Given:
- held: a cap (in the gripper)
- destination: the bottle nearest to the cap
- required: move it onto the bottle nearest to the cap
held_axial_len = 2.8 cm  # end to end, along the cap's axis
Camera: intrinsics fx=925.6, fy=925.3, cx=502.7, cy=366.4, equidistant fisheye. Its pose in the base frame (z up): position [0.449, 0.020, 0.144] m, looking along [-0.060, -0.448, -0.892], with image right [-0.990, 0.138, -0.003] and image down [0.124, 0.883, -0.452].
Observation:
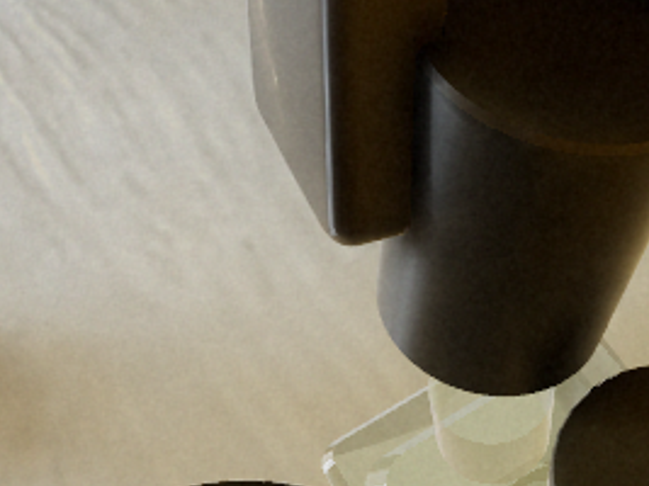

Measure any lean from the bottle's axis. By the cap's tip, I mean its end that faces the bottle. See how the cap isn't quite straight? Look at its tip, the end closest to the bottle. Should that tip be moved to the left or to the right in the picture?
Right
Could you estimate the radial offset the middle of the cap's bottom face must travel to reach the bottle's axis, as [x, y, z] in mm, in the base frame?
[0.4, 0.0, 0.0]
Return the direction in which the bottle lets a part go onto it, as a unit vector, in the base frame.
[0.00, 0.00, -1.00]
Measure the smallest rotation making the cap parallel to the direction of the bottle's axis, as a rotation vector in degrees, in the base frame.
[-3, 11, 0]
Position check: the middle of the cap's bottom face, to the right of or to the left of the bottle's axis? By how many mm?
right, 0.4 mm
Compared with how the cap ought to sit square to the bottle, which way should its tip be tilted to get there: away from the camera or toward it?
Away from the camera
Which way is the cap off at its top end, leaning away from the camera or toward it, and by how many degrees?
Away from the camera, 4°
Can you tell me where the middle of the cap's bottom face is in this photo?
[492, 294]
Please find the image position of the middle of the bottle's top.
[491, 385]
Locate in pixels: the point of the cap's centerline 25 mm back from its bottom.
[562, 63]
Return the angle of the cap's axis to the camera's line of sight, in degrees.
37 deg
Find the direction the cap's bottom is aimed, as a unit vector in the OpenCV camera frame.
[-0.18, 0.51, 0.84]
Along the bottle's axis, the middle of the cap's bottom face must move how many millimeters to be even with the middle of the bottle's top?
17.1 mm
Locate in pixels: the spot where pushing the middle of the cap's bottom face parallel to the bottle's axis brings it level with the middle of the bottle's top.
[495, 384]
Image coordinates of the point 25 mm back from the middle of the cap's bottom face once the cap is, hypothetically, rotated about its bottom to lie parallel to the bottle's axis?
[487, 78]
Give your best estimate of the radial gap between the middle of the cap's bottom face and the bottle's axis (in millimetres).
0.4 mm
